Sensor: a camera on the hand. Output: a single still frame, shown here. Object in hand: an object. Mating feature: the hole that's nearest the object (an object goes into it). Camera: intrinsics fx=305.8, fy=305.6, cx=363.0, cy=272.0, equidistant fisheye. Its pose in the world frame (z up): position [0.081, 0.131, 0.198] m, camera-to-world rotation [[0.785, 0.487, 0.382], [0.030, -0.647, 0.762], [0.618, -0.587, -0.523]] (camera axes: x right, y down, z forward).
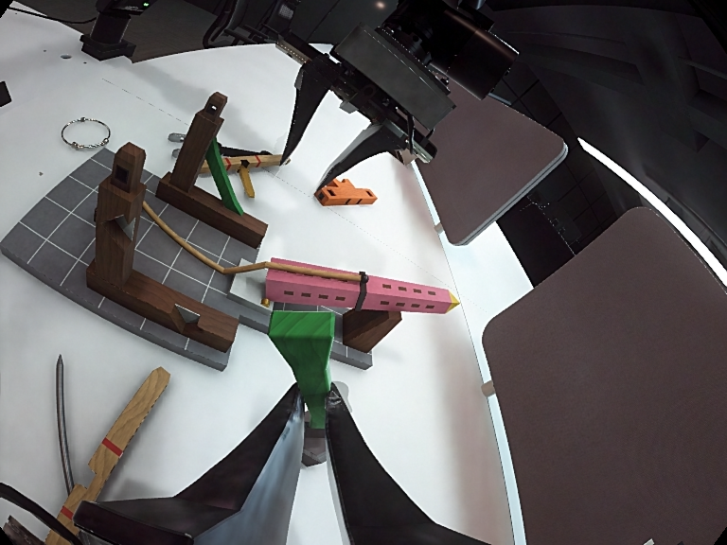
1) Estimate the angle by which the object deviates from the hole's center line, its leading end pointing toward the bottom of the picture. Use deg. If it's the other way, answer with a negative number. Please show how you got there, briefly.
Leading end at (326, 421)
50 mm back along its center line: (315, 381)
If it were straight, that would be at (316, 380)
The difference has a component of 1.5 px toward the bottom of the picture
At about 2.74 px/mm, that's 1.5 / 2.74 = 0.5 mm
Its back end leans asin(0.5 / 50) = 1° that way, so its leading end points toward the top of the picture
Answer: -1
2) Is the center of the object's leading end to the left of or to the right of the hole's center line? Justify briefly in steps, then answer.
Leading end at (326, 421), hole at (317, 429)
Gap along the axis ≈ 33.0 mm
Pushed straight in, it lands at (330, 436)
Its miss has a component of 13.3 px to the right
Scale that way ≈ 1.75 px/mm
Offset = 13.3 / 1.75 = 7.6 mm
Answer: Right
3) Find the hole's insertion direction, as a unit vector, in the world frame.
[0.58, 0.10, -0.81]
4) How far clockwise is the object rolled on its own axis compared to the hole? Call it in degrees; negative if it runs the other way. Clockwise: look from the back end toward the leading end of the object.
1
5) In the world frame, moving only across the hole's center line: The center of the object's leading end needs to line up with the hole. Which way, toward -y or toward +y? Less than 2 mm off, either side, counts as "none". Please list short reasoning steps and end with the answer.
Move to the right ≈ -7.6 mm, along [0.81, 0.03, 0.59]
Move toward the bottom of the picture ≈ -3.5 mm, along [0.09, -0.99, -0.06]
y: -7.6 × 0.03 + -3.5 × -0.99 = 3.2 mm
Answer: +y
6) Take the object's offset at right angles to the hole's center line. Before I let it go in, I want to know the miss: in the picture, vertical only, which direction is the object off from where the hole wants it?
Down
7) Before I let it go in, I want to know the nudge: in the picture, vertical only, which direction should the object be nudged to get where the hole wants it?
Up
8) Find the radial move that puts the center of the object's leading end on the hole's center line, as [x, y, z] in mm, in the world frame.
[-6.5, 3.3, -4.2]
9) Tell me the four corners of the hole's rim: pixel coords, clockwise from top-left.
(302, 421), (332, 422), (332, 438), (301, 437)
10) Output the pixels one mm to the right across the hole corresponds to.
1.7
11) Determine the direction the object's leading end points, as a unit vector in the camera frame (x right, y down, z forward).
[-0.03, 0.68, 0.73]
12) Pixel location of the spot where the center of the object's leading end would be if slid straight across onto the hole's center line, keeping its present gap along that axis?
(310, 413)
